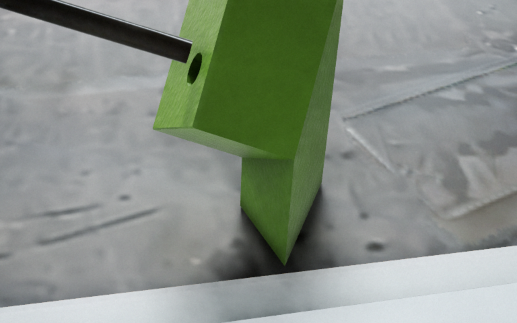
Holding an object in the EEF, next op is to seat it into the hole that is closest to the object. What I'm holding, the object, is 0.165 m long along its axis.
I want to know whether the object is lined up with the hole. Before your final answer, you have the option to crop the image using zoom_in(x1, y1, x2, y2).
zoom_in(50, 0, 210, 160)
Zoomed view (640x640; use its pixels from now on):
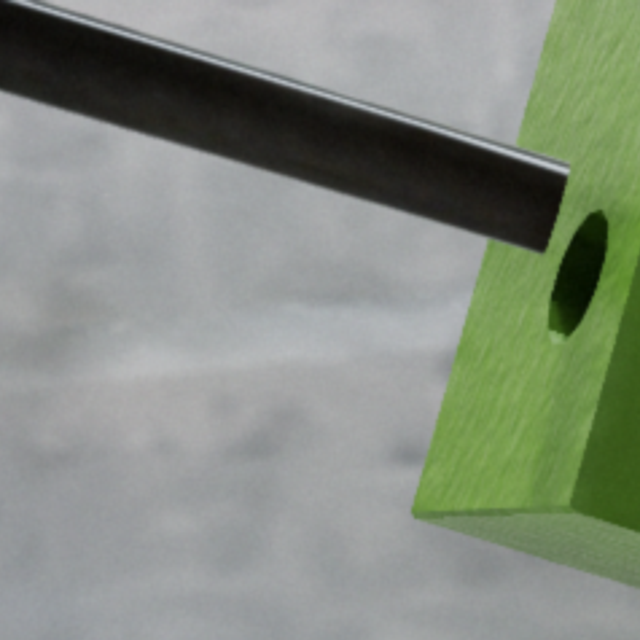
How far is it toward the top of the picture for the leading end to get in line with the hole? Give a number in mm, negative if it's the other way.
-4.1
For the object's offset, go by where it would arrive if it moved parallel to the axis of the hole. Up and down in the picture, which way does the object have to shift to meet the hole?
Down
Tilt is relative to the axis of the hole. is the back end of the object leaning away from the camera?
yes
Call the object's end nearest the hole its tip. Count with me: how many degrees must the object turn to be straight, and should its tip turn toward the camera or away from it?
13 degrees, away from the camera.
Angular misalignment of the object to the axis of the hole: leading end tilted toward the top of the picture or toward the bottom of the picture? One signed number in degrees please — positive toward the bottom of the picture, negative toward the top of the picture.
-3
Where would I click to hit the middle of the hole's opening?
(577, 277)
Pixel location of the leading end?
(556, 209)
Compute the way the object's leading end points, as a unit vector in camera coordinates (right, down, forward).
[0.95, 0.27, 0.18]
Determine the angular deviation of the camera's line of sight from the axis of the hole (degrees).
73°
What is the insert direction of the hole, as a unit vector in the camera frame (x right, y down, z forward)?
[0.88, 0.27, 0.40]
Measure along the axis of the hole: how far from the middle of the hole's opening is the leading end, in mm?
3.5 mm
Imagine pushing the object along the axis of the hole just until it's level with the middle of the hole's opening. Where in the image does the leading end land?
(600, 225)
